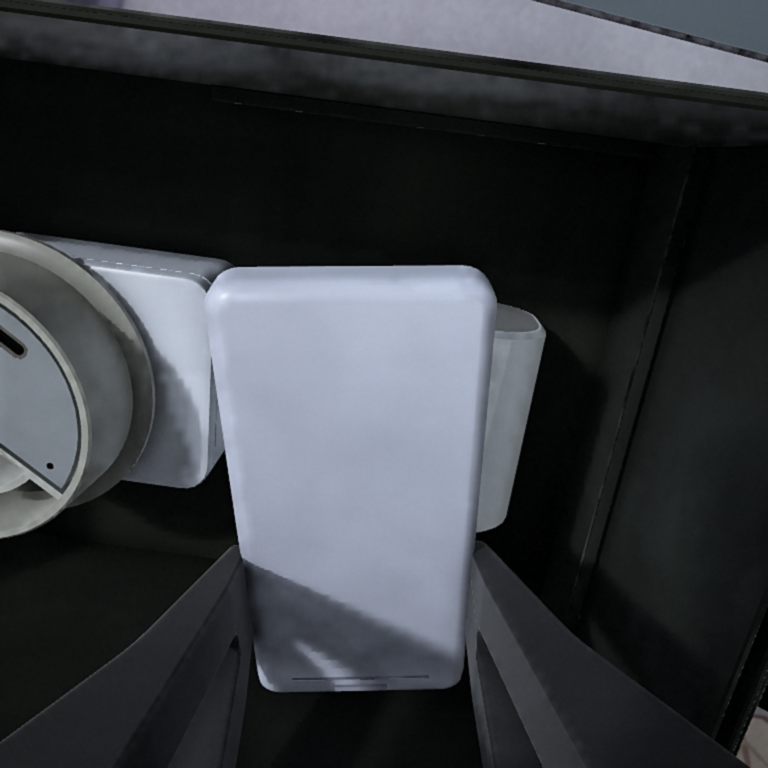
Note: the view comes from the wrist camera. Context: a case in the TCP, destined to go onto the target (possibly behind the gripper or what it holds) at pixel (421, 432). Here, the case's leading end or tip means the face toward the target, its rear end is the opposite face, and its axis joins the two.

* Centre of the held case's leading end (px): (357, 501)
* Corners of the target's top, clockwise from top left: (356, 312), (522, 335), (480, 539), (332, 518)
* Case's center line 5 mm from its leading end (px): (357, 521)
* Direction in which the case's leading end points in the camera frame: [-0.02, -0.49, 0.87]
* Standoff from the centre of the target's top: 16 mm
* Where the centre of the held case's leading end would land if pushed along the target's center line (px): (365, 458)
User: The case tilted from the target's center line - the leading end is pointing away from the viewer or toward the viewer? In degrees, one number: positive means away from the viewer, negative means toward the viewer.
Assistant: -9
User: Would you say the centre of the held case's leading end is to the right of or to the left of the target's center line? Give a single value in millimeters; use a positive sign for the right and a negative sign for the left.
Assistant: -10
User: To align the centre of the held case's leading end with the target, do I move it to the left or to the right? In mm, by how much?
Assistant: 10 mm right
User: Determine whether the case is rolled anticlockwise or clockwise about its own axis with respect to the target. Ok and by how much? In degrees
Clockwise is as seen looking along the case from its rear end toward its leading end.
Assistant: 7° anticlockwise
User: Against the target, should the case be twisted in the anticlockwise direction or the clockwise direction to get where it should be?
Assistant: clockwise
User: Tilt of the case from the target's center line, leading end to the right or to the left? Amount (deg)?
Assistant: 5° left
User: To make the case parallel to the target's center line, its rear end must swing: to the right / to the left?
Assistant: Left
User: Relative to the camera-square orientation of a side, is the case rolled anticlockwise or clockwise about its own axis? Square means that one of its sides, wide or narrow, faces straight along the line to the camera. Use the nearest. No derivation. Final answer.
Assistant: Anticlockwise
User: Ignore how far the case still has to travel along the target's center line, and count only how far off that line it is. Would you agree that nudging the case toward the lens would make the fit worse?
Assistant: No
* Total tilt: 11°
